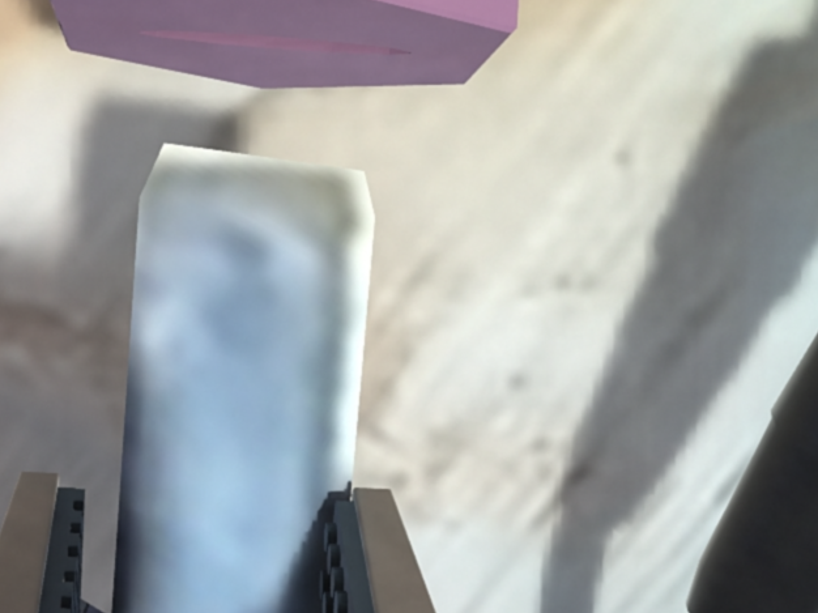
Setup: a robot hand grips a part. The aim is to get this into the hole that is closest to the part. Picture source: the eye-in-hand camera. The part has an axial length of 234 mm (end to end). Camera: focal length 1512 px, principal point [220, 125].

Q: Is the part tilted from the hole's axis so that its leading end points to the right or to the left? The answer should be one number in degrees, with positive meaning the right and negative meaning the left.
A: +1
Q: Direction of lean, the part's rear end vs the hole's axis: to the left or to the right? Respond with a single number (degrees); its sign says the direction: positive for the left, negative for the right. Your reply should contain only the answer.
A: +1
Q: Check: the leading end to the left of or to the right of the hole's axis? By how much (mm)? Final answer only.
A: 0.1 mm left
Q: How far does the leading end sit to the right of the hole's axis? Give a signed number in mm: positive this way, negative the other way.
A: -0.1
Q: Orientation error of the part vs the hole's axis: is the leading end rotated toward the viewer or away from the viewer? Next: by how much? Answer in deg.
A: 5° toward
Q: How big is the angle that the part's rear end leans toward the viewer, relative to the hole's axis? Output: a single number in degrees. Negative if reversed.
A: -5
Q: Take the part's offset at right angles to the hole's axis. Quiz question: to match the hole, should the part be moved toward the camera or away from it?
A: Away from it
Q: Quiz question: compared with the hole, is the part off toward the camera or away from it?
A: Toward it
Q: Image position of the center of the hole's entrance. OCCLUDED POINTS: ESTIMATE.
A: [273, 42]
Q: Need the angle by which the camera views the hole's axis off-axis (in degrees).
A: 77
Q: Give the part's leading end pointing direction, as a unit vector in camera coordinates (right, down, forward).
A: [0.11, -0.99, 0.08]
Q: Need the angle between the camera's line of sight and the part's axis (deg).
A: 86
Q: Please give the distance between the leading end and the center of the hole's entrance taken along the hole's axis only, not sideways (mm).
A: 13.7
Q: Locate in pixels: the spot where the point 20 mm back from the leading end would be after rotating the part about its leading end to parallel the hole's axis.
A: [249, 328]
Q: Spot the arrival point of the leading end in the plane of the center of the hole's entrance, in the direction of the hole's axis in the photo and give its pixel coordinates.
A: [272, 37]
